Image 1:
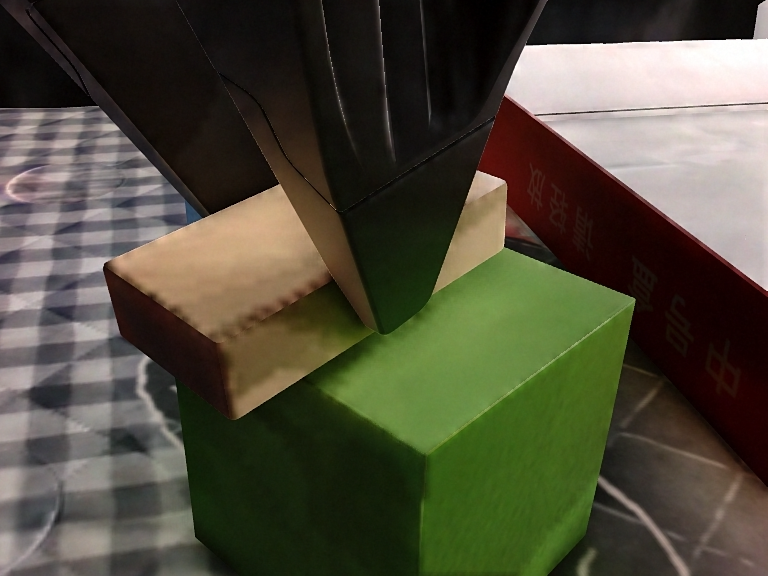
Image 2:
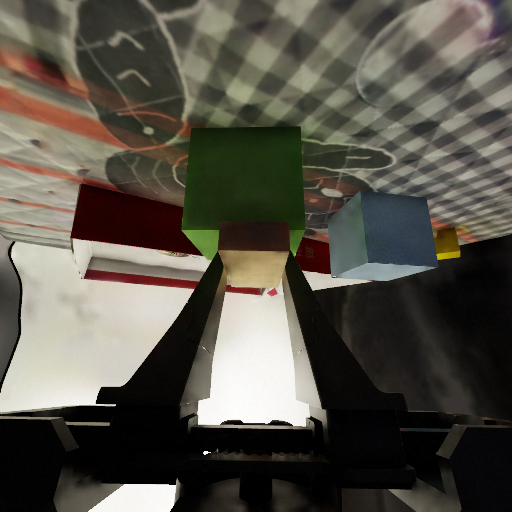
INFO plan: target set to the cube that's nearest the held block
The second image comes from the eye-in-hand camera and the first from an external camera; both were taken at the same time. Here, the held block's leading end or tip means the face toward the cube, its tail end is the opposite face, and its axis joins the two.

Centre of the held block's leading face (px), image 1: (325, 290)
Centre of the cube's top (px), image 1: (403, 294)
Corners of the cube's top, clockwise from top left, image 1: (161, 292), (390, 197), (638, 296), (425, 457)
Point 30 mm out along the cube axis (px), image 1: (411, 133)
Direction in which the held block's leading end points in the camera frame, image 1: [0.03, 0.83, 0.56]
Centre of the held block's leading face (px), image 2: (254, 248)
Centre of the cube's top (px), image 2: (247, 248)
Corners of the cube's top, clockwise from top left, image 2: (180, 229), (306, 230), (293, 261), (207, 260)
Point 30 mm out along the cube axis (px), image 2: (245, 299)
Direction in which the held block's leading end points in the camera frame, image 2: [0.02, -0.93, 0.36]
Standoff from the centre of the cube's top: 4.4 mm
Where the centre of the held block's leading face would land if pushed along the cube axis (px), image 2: (255, 240)
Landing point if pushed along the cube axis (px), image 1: (325, 312)

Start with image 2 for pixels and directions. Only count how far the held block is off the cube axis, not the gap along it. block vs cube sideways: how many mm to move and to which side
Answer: 4.4 mm, left

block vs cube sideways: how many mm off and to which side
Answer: 4.4 mm, right

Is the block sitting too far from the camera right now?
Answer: No

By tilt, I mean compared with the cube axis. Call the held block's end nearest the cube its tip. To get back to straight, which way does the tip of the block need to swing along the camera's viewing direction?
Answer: Toward the camera

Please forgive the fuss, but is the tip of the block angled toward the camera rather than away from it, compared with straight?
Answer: No

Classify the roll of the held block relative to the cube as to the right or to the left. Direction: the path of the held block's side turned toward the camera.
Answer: Right

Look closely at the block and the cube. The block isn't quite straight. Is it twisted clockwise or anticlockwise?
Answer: clockwise
